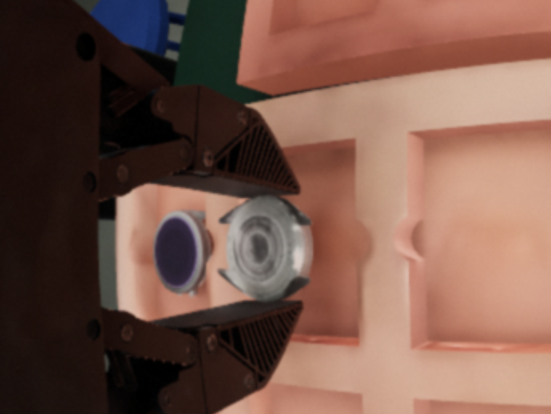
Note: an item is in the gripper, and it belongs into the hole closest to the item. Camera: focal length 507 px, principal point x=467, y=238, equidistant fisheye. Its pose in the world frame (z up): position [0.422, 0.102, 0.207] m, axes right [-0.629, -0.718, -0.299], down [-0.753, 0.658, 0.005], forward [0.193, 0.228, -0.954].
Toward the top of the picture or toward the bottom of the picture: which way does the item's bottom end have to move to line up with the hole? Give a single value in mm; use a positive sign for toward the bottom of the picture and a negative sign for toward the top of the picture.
-1

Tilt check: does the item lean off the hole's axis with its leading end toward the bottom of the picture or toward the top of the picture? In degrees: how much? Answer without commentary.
0 deg

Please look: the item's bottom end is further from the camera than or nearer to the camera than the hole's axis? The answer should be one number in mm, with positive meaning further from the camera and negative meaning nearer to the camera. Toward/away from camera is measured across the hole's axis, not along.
8

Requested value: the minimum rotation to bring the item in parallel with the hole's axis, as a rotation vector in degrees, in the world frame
[0, 0, 0]

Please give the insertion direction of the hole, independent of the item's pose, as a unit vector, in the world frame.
[0.00, 0.00, -1.00]

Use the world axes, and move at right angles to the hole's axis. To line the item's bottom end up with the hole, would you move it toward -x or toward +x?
-x

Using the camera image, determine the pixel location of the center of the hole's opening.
x=293, y=244

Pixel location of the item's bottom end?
x=273, y=248

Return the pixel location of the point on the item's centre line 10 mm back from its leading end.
x=257, y=248

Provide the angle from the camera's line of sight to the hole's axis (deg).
37

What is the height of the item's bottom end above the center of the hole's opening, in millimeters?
3

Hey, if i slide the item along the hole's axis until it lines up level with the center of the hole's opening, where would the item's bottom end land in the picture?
x=278, y=248

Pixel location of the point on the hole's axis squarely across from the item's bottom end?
x=289, y=244
